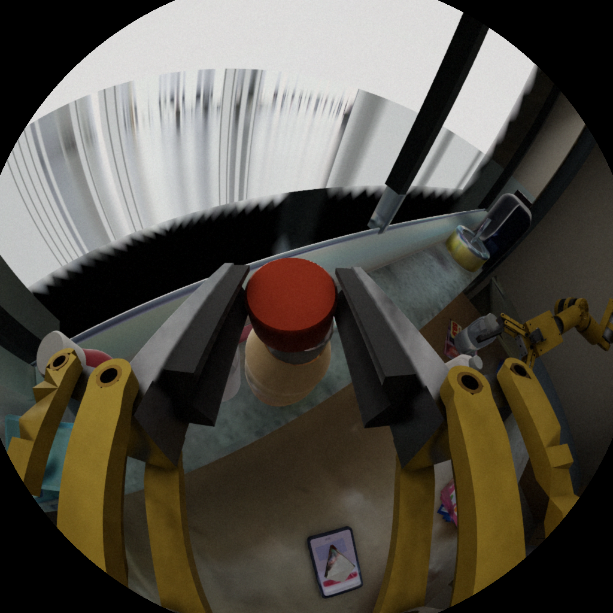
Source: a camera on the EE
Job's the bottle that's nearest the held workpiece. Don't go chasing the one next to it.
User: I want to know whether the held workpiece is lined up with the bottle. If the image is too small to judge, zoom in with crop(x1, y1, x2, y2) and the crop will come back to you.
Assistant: crop(180, 240, 340, 400)
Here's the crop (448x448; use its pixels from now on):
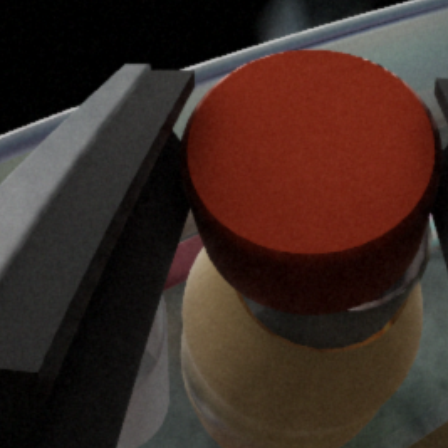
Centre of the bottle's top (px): (338, 224)
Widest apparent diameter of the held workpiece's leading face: 227 px
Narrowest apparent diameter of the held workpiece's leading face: 197 px
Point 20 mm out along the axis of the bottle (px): (363, 163)

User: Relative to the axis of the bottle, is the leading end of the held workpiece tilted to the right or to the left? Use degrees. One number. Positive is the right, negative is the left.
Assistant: 9.1

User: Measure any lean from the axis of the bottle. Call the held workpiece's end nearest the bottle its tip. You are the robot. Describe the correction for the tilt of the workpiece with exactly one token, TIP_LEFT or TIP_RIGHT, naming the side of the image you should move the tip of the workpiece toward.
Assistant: TIP_LEFT

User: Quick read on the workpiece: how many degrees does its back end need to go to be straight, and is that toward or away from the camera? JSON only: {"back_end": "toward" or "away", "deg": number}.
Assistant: {"back_end": "away", "deg": 3.9}

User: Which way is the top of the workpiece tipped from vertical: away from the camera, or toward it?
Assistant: toward
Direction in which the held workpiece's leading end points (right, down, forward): [-0.05, 0.52, 0.85]
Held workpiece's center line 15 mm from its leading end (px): (311, 159)
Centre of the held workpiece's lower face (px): (311, 206)
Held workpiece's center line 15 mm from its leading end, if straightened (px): (327, 158)
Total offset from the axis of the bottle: 5.7 mm
